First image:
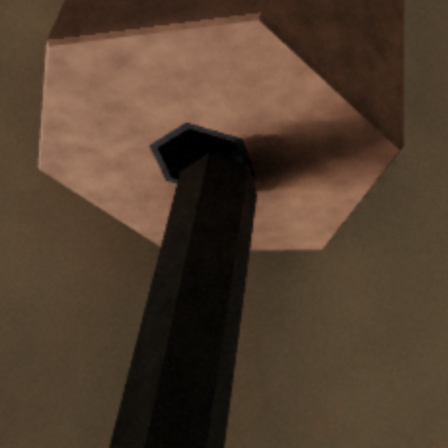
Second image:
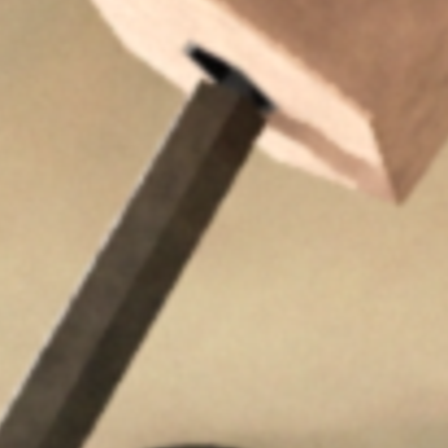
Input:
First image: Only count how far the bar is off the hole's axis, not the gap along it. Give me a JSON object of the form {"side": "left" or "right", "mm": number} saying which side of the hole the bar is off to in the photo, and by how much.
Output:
{"side": "right", "mm": 3}
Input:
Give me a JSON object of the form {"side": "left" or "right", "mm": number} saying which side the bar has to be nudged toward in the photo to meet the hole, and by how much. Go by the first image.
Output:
{"side": "left", "mm": 3}
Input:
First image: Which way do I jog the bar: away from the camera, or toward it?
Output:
toward
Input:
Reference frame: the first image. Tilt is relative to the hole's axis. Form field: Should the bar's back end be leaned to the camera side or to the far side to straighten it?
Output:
The back end should be leaned 10° to the far side.
